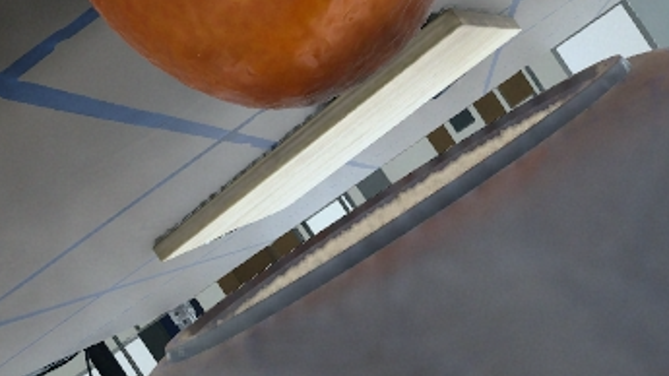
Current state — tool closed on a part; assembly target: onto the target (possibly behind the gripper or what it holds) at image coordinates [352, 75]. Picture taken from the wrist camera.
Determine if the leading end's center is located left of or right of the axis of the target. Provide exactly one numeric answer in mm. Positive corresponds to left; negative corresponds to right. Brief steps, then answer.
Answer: Leading end at x=387, y=199, target at x=352, y=75
Gap along the axis ≈ 24.5 mm
Pushed straight on, it lands at x=318, y=98
Its miss has a component of 40.6 px left
Scale that way ≈ 4.98 px/mm
Offset = 40.6 / 4.98 = 8.2 mm
So: 8.2
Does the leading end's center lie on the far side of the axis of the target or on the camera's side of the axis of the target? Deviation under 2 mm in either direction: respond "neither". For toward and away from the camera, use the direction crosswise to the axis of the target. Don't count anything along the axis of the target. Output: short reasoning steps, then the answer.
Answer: Leading end at x=387, y=199, target at x=352, y=75
Gap along the axis ≈ 24.5 mm
Pushed straight on, it lands at x=318, y=98
Its miss has a component of 0.6 px towards the camera
Scale that way ≈ 0.97 px/mm
Offset = 0.6 / 0.97 = 0.6 mm
So: neither
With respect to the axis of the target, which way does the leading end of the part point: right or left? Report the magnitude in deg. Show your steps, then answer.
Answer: Leading end at x=387, y=199
30 mm back along its center line: x=466, y=322
If it were straight, that would be at x=470, y=322
The difference has a component of 4.1 px left
At about 4.93 px/mm, that's 4.1 / 4.93 = 0.8 mm
Its rear end leans asin(0.8 / 30) = 2° that way, so its leading end points right
So: Right, 2°
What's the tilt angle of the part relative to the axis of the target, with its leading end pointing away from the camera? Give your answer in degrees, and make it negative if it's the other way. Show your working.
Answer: If it were straight, the part would be seen about 88° from end-on
It's seen about 93° from end-on
Its rear end leans 93 - 88 = 5° away from the camera, so its leading end points towards the camera
So: -5
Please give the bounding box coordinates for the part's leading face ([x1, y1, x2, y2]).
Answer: [162, 52, 620, 349]
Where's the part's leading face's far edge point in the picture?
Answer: x=386, y=187
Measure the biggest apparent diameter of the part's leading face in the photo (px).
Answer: 545 px
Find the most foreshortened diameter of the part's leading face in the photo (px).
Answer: 31 px
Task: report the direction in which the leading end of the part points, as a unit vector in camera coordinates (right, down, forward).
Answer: [-0.54, -0.84, -0.09]
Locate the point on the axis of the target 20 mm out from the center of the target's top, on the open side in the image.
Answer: x=407, y=157
